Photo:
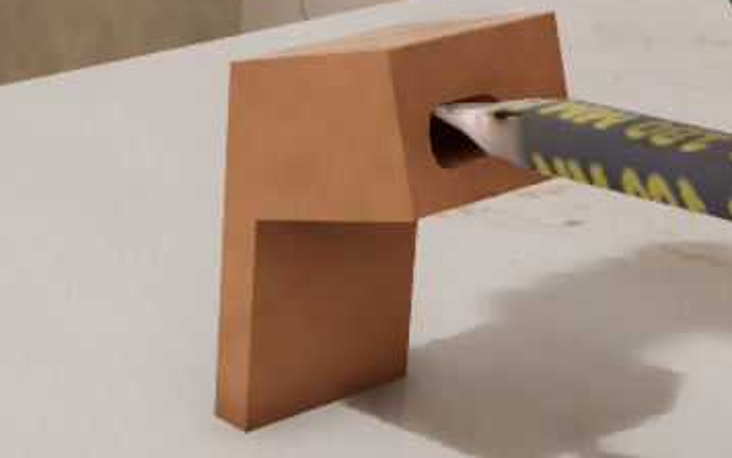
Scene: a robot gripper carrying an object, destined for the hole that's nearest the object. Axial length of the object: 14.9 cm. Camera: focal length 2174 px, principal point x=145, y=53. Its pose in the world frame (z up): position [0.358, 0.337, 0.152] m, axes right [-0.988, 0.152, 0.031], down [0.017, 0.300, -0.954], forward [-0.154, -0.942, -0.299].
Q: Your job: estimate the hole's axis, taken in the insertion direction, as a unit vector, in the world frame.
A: [0.47, -0.83, -0.31]
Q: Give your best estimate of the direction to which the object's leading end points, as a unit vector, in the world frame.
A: [0.49, -0.87, -0.10]
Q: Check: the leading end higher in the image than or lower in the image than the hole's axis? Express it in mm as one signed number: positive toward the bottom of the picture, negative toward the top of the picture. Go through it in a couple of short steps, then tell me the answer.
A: Leading end at x=446, y=109, hole at x=467, y=131
Gap along the axis ≈ 4.1 mm
Pushed straight in, it lands at x=424, y=110
Its miss has a component of 22.5 px toward the top of the picture
Scale that way ≈ 7.36 px/mm
Offset = 22.5 / 7.36 = 3.1 mm
Answer: -3.1
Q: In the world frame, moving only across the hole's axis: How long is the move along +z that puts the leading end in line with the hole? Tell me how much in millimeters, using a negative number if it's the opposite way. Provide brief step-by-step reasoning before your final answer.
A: Move toward the bottom of the picture ≈ 3.1 mm, along [-0.02, 0.34, -0.94]
Move to the far side ≈ 8.0 mm, along [-0.88, -0.45, -0.15]
z: 3.1 × -0.94 + 8.0 × -0.15 = -4.1 mm
Answer: -4.1
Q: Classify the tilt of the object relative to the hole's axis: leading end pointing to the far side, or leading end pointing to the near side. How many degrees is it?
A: 2 degrees to the near side
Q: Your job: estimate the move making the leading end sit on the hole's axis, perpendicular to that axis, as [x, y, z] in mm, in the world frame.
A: [-7.1, -2.5, -4.0]
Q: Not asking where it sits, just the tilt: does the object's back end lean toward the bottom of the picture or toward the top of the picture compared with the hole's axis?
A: Down
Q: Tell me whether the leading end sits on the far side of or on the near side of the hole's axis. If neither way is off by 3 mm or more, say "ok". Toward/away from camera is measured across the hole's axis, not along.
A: Near side
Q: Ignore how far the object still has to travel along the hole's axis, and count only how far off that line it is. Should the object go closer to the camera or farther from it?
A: Farther
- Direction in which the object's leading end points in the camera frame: [-0.61, -0.15, 0.77]
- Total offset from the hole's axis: 8.5 mm
